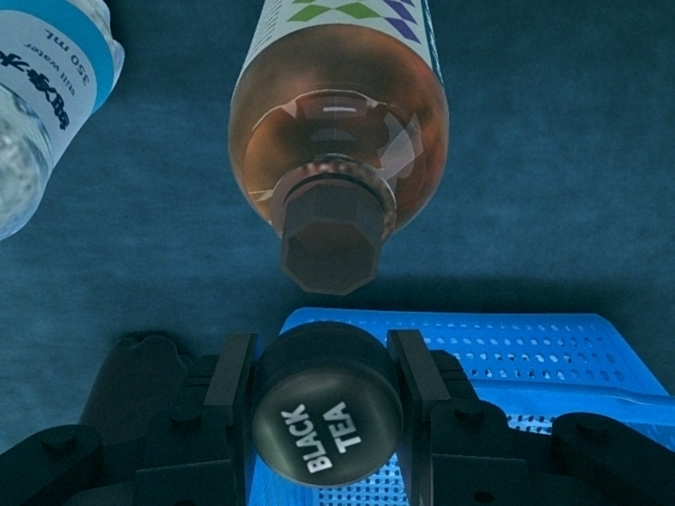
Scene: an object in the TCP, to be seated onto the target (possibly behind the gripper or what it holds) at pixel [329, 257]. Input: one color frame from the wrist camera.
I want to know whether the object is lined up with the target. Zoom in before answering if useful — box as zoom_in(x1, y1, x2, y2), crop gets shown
zoom_in(130, 120, 470, 460)
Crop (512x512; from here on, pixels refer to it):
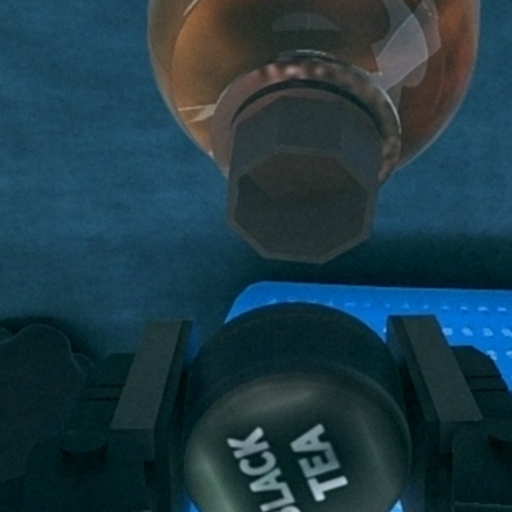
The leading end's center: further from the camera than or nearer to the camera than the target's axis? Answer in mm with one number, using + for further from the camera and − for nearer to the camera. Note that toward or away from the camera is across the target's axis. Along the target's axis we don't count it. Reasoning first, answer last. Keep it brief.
Leading end at [293, 395], target at [300, 206]
Gap along the axis ≈ 29.6 mm
Pushed straight on, it lands at [303, 252]
Its miss has a component of 45.0 px further from the camera
Scale that way ≈ 4.8 px/mm
Offset = 45.0 / 4.8 = 9.4 mm
Answer: 9.4
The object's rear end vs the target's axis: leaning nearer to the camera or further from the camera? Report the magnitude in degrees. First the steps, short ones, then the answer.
Leading end at [293, 395]
10 mm back along its center line: [295, 439]
If it were straight, that would be at [290, 453]
The difference has a component of 12.8 px nearer to the camera
At about 4.8 px/mm, that's 12.8 / 4.8 = 2.7 mm
Its rear end leans asin(2.7 / 10) = 16° that way, so its leading end points further from the camera
Answer: 16 degrees nearer
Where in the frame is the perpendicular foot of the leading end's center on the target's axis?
[290, 348]
